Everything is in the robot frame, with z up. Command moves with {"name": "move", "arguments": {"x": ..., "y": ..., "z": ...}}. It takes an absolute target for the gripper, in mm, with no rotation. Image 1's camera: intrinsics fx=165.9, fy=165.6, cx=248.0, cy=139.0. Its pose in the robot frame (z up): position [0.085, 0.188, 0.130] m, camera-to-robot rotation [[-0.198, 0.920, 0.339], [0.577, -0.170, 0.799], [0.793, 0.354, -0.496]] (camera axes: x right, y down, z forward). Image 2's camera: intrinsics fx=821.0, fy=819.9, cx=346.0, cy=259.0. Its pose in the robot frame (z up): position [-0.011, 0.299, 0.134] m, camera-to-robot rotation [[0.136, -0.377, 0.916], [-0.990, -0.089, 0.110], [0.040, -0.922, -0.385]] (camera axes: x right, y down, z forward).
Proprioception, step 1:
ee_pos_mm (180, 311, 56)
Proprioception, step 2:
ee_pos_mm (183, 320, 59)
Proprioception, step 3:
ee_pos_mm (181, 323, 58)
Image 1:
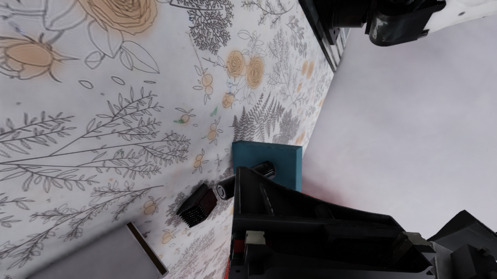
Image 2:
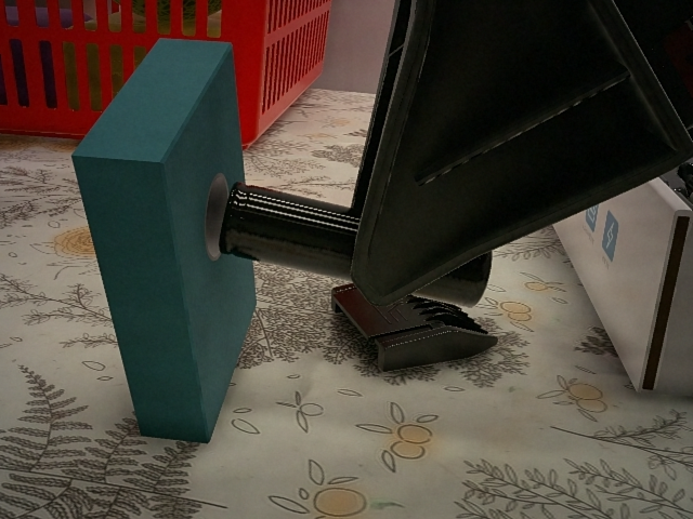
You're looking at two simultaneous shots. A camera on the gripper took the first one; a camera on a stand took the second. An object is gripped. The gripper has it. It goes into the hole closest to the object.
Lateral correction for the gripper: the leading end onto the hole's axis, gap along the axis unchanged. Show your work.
Now at (181, 323, 58)
Move by (6, 0, -3)
x: 181 + 6 = 187
y: 323 + 0 = 323
z: 58 - 3 = 55
So: {"name": "move", "arguments": {"x": 187, "y": 323, "z": 55}}
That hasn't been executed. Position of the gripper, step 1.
(180, 311, 56)
